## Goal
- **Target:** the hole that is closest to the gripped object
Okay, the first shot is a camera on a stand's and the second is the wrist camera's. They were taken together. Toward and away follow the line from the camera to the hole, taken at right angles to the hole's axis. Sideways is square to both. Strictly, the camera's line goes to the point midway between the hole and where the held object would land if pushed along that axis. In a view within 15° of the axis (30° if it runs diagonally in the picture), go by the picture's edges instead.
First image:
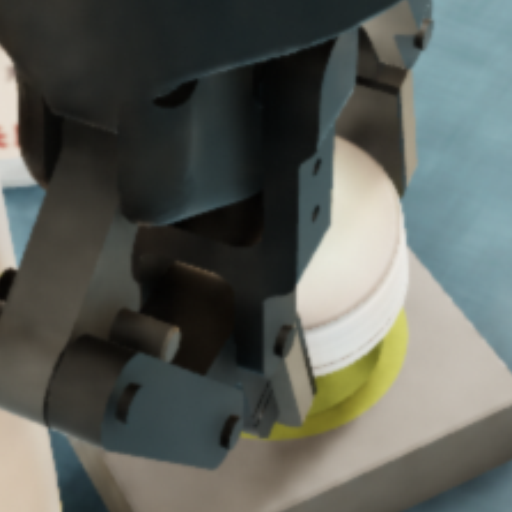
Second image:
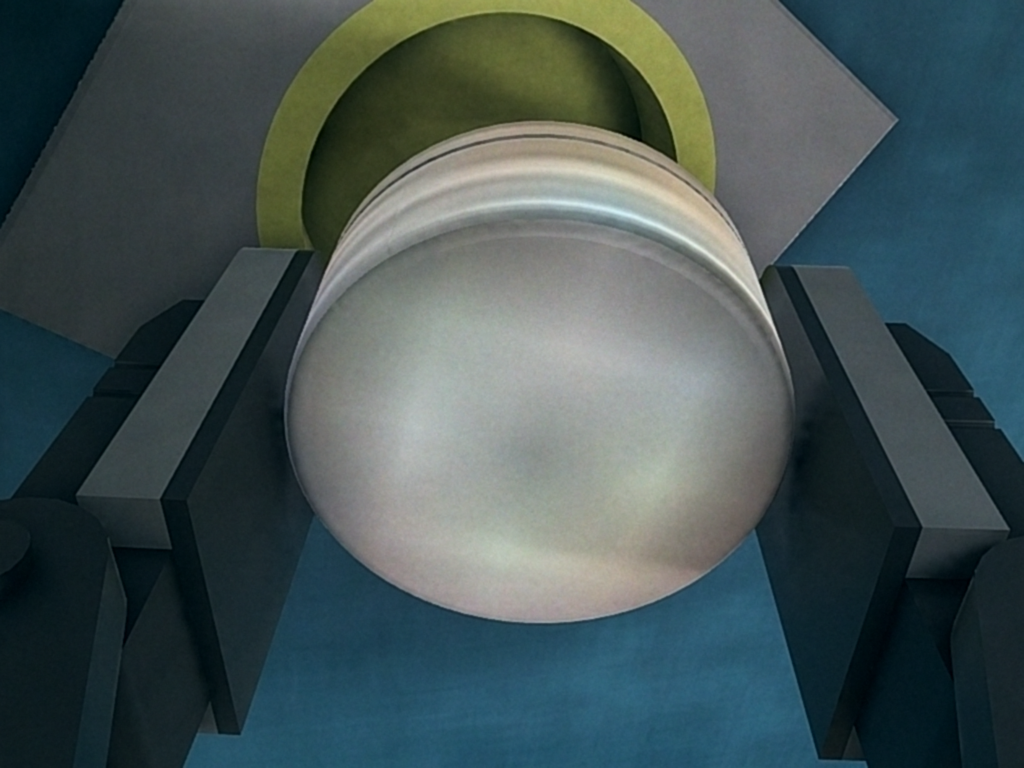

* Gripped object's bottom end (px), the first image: (293, 274)
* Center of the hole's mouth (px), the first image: (272, 330)
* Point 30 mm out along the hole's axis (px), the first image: (270, 221)
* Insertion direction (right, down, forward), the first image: [0.08, 0.65, 0.76]
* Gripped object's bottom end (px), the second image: (538, 332)
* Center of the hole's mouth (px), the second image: (497, 215)
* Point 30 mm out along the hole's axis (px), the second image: (581, 353)
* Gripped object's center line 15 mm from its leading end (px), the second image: (537, 425)
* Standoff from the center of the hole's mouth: 18 mm
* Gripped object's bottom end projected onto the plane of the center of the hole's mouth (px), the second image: (495, 253)
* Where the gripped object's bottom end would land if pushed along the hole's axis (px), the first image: (293, 338)

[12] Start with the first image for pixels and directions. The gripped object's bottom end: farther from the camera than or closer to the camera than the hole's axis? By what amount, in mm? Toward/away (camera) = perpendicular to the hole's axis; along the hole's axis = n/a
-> Closer, 2 mm

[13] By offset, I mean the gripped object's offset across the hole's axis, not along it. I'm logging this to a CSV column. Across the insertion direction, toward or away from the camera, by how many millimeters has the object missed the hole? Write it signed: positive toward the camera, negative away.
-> 2

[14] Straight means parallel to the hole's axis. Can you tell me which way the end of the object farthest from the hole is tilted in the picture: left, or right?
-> Left

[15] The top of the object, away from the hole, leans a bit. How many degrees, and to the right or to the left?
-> 5° to the left

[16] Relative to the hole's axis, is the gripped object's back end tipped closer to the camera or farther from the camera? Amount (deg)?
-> Closer, 15 deg

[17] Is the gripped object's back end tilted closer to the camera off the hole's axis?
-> Yes
